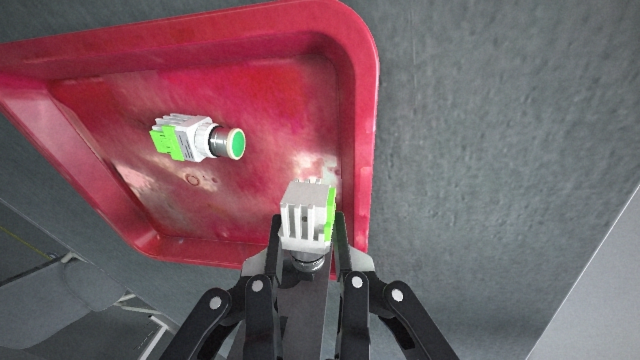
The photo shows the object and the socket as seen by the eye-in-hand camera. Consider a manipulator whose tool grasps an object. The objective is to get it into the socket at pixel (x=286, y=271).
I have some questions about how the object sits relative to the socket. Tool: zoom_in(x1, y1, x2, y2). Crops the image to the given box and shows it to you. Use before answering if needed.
zoom_in(220, 190, 390, 360)
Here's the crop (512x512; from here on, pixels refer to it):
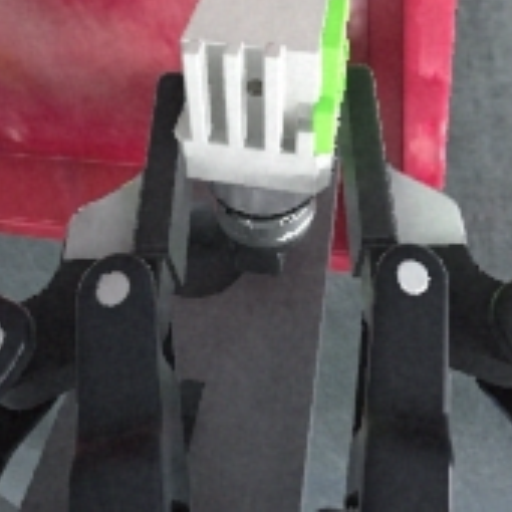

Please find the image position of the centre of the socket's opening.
(201, 246)

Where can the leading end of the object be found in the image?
(265, 236)

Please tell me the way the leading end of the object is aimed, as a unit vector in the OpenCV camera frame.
[-0.03, 0.84, 0.54]

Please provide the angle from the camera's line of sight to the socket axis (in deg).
31

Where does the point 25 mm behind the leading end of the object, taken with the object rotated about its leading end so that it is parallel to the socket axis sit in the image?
(265, 174)

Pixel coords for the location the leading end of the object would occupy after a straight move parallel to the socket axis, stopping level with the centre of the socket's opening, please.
(265, 270)

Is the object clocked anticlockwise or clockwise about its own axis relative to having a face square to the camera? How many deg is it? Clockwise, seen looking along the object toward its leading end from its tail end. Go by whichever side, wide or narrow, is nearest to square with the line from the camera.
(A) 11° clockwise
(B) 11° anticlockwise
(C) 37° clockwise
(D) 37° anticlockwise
A

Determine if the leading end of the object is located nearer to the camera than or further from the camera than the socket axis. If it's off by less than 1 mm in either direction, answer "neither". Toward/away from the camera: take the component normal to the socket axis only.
nearer

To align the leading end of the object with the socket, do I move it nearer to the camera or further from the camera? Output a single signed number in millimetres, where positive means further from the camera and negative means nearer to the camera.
9.0

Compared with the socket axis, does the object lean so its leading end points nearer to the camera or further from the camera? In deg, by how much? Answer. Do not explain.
2° nearer

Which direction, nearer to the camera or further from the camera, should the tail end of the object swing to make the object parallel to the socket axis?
nearer

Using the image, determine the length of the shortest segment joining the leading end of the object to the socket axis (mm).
19.2
